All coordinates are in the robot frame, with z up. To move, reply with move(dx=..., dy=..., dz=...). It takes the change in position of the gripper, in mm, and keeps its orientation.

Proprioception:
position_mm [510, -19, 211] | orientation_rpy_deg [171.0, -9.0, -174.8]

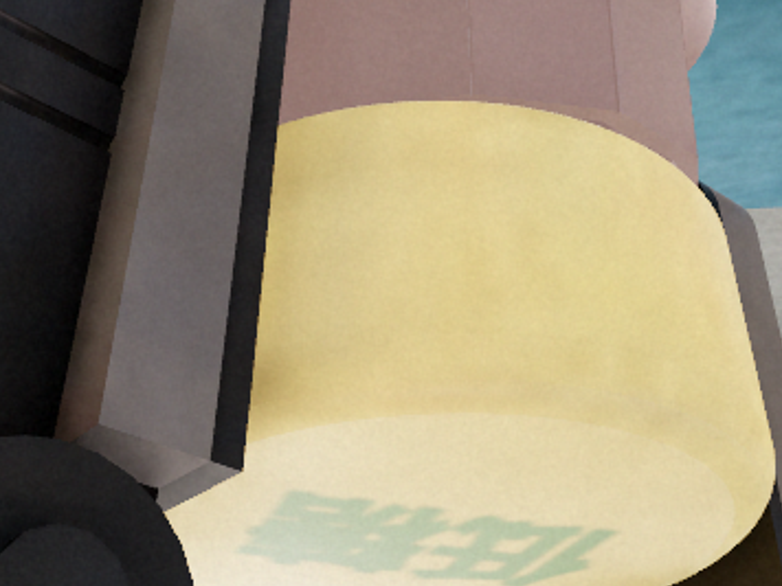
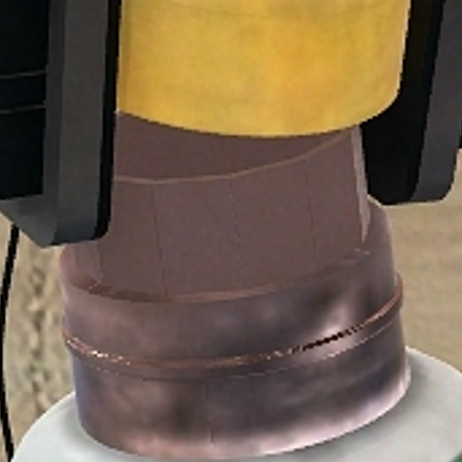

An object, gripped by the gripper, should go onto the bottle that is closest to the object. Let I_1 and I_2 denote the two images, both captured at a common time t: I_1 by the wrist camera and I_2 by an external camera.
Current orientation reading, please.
[171.0, -9.0, -174.8]
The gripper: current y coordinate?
-19
